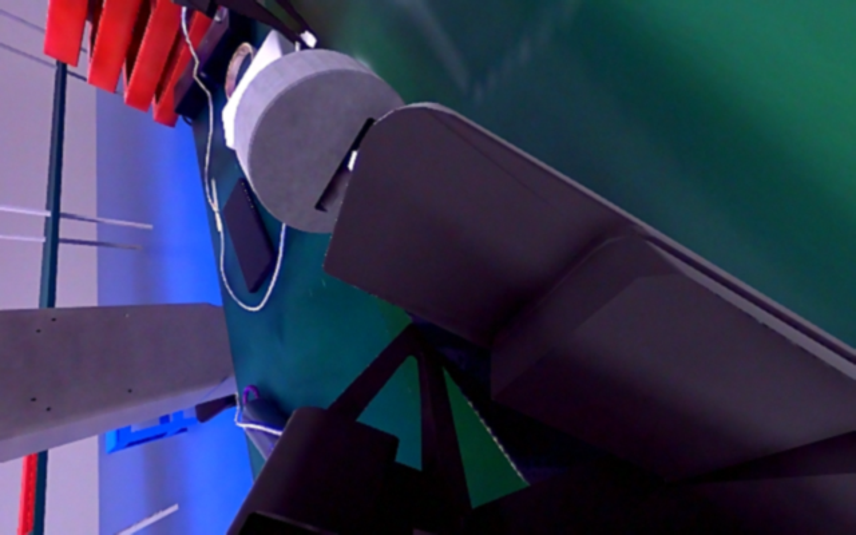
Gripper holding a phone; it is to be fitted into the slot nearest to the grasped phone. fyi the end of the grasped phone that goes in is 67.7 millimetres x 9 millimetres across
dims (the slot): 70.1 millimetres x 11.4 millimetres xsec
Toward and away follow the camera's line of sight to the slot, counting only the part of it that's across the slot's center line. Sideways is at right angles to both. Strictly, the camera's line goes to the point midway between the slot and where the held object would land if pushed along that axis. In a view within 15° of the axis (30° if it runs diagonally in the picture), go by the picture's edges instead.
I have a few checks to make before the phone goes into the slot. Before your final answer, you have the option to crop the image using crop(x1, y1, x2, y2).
crop(260, 70, 500, 310)
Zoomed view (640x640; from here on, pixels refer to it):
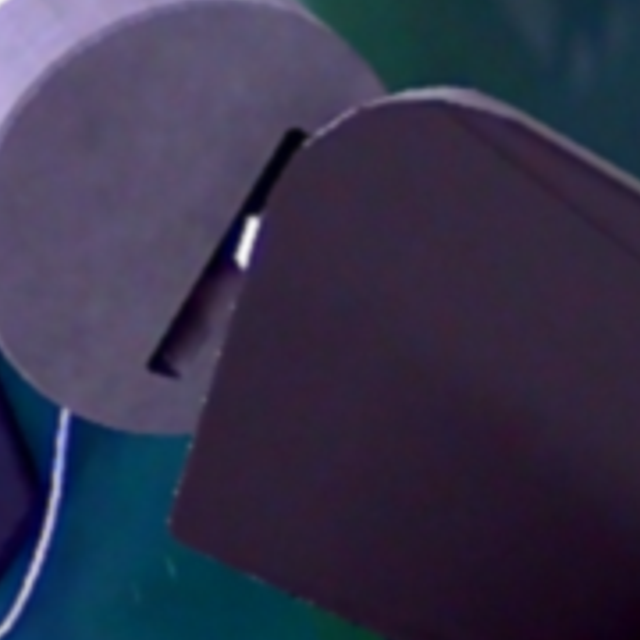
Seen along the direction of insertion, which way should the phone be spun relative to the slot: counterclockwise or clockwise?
It should be spun clockwise.
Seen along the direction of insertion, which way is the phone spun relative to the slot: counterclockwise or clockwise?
It's spun counterclockwise.
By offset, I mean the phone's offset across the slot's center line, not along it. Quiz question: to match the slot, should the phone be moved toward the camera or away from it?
Away from it
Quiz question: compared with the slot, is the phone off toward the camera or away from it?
Toward it
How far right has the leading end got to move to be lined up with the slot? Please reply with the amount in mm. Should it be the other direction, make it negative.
-7.7
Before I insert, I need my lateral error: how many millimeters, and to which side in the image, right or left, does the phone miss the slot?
7.7 mm, right
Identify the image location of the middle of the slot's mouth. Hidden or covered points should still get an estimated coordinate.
[231, 264]
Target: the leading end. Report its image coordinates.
[252, 238]
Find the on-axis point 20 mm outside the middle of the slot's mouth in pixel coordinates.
[269, 311]
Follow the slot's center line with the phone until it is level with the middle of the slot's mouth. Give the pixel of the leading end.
[232, 214]
